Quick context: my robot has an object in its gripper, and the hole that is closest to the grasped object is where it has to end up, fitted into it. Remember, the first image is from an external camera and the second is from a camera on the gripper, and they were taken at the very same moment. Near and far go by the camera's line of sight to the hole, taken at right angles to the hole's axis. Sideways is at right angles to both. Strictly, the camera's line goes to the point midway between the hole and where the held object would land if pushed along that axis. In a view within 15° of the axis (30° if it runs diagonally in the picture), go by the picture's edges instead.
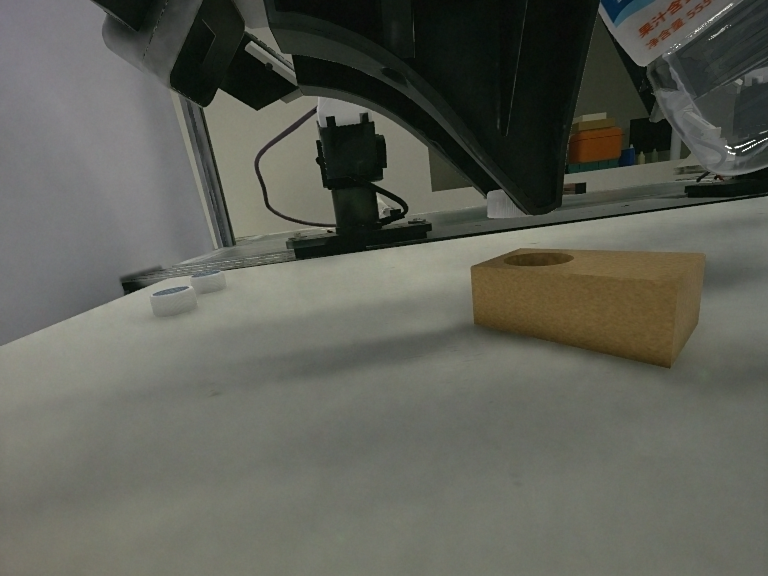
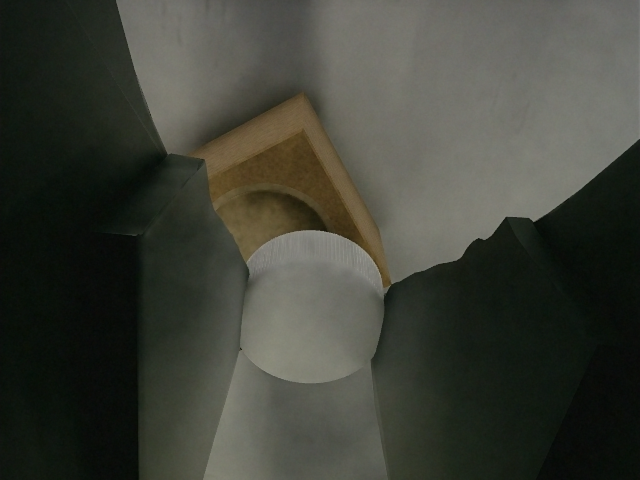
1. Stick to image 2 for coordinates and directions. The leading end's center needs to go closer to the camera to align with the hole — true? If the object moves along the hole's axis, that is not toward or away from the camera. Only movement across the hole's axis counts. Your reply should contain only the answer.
No
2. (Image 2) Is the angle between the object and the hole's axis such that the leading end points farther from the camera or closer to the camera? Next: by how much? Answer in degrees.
0 deg
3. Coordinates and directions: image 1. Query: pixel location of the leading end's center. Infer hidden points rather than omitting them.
(519, 213)
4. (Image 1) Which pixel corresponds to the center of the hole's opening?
(537, 258)
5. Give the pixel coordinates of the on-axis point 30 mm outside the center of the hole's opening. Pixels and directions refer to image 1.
(536, 189)
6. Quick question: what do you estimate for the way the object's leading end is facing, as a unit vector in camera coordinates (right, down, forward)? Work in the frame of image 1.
[0.13, 0.95, 0.27]
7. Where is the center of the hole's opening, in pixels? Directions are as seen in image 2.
(267, 247)
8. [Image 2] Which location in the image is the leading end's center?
(310, 292)
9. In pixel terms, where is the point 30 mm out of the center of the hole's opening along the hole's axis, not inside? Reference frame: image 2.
(256, 332)
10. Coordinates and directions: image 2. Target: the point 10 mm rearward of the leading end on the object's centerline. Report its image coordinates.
(310, 324)
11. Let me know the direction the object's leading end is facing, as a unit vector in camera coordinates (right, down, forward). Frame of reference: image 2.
[0.00, -0.50, 0.87]
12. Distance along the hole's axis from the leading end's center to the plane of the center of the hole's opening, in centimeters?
2.01 cm
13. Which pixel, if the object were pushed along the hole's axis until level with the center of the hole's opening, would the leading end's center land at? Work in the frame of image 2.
(310, 241)
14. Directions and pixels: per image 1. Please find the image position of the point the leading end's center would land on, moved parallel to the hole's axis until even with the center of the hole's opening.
(520, 256)
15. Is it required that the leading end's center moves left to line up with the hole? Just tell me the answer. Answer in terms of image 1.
No
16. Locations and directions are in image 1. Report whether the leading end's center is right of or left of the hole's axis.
Left
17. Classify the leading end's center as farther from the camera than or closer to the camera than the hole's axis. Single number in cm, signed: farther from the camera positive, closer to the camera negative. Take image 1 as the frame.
0.73
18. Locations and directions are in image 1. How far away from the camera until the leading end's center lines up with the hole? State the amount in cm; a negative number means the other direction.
-0.73
